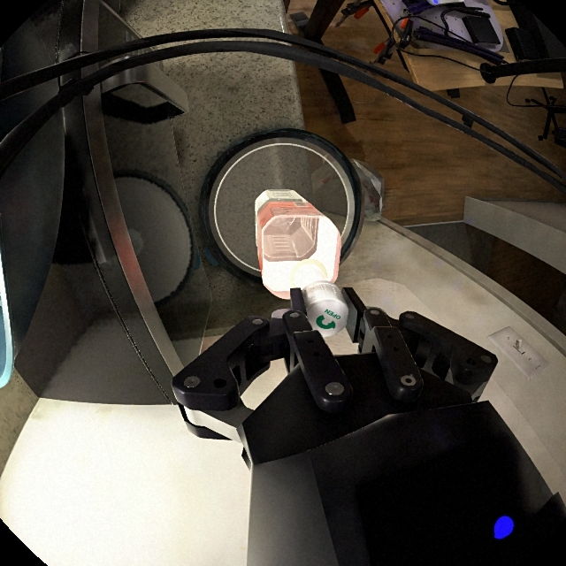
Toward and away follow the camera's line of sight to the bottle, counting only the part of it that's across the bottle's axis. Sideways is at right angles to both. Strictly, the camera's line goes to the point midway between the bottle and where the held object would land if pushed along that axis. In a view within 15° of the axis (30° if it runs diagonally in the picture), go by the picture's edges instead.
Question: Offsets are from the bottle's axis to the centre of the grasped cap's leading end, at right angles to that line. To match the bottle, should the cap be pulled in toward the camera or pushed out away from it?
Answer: Pushed out
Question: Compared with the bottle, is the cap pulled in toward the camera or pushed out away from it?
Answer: Pulled in
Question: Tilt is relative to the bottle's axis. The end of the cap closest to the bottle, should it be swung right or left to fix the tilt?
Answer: It should be swung left.
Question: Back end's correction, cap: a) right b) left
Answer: a
